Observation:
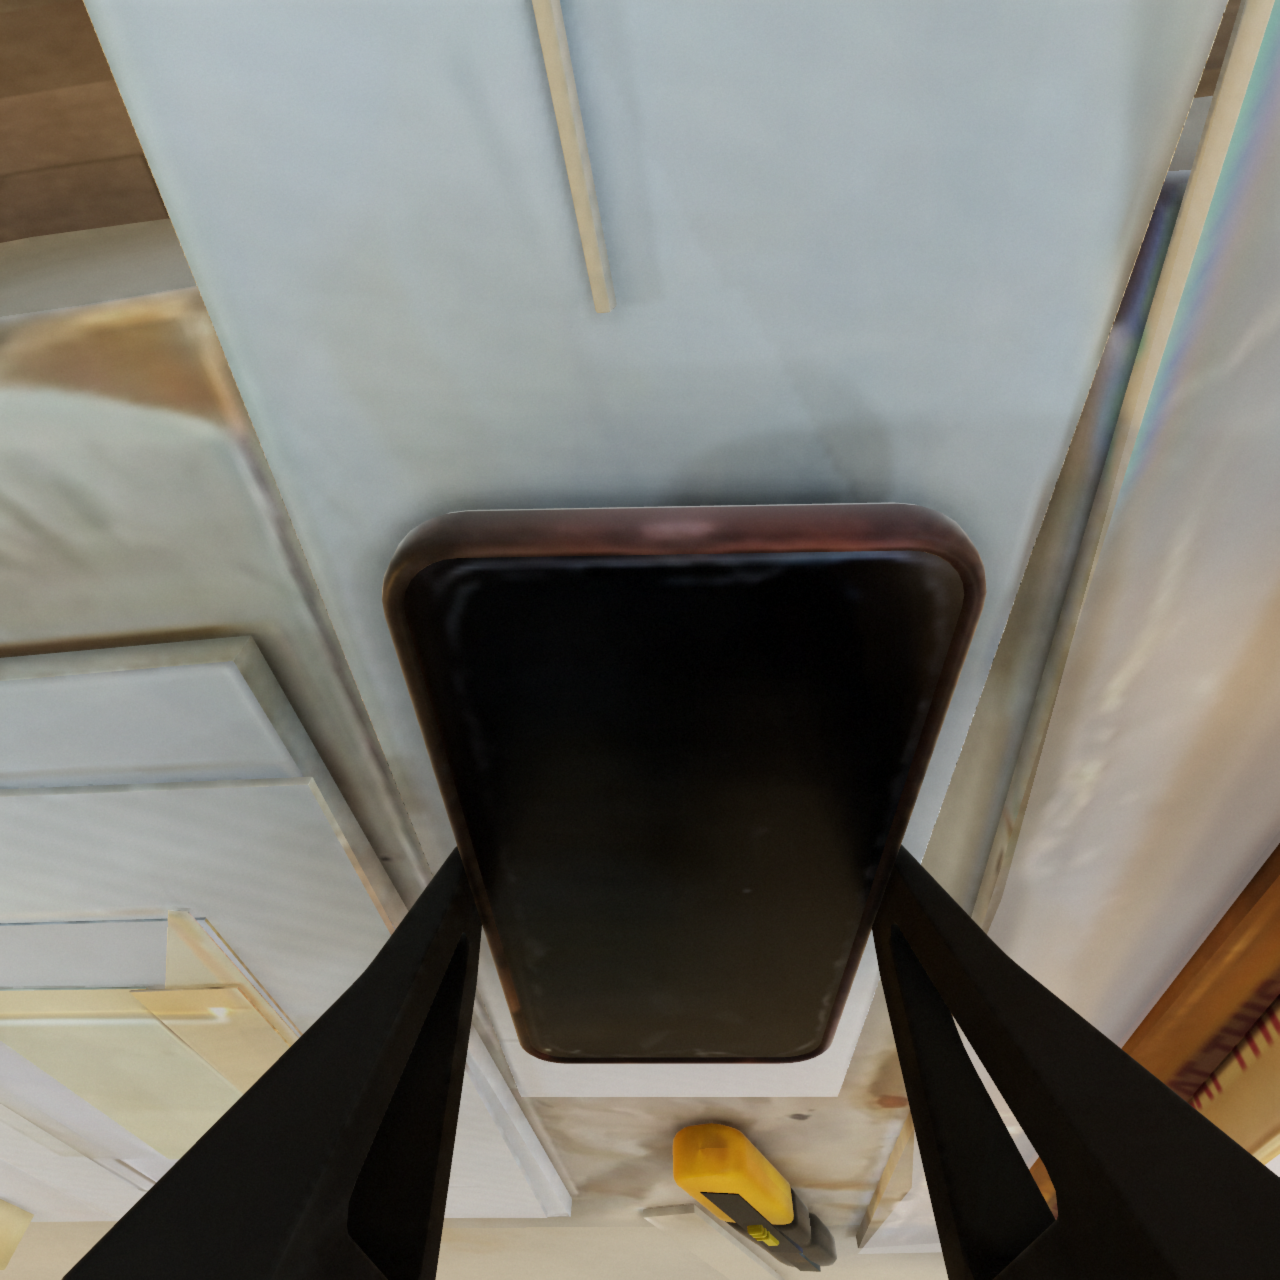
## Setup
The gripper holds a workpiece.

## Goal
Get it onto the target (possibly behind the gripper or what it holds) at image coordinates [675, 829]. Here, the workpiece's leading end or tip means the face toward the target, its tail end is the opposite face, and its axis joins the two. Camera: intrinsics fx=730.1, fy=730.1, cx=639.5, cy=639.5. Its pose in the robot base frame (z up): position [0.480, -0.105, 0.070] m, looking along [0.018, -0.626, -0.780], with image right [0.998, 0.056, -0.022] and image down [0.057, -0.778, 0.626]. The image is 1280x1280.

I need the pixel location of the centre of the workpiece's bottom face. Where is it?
[675, 855]

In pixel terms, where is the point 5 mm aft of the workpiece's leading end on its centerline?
[676, 879]

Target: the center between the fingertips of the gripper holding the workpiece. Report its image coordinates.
[674, 859]

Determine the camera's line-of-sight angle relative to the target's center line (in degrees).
53

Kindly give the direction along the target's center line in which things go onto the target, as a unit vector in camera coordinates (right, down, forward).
[0.02, -0.63, 0.78]

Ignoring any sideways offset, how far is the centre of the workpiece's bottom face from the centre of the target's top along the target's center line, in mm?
10 mm

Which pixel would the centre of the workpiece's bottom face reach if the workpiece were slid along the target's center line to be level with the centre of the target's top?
[675, 811]

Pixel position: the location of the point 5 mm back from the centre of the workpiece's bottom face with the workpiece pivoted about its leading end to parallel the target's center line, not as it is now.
[676, 878]

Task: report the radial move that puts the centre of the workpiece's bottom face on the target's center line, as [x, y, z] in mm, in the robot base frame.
[0.6, -5.8, 0.0]

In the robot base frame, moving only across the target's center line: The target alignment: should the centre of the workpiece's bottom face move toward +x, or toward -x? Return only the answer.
+x

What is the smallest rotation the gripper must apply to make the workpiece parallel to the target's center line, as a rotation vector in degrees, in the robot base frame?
[-1, -1, 0]

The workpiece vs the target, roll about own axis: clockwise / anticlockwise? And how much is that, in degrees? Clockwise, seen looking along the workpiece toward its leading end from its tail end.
2° clockwise

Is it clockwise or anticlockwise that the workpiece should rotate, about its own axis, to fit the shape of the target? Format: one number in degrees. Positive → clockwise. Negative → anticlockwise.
-2

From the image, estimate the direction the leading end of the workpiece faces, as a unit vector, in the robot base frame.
[-0.01, 0.02, -1.00]

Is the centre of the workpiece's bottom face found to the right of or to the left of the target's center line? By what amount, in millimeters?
0 mm

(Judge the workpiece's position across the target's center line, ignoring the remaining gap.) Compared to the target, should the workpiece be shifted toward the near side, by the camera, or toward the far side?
Toward the far side, 6 mm.

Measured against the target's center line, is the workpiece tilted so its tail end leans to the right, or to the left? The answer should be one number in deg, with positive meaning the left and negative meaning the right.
-1

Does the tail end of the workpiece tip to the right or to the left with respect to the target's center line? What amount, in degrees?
1° right

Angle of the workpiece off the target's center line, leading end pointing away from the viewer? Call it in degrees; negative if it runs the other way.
-1
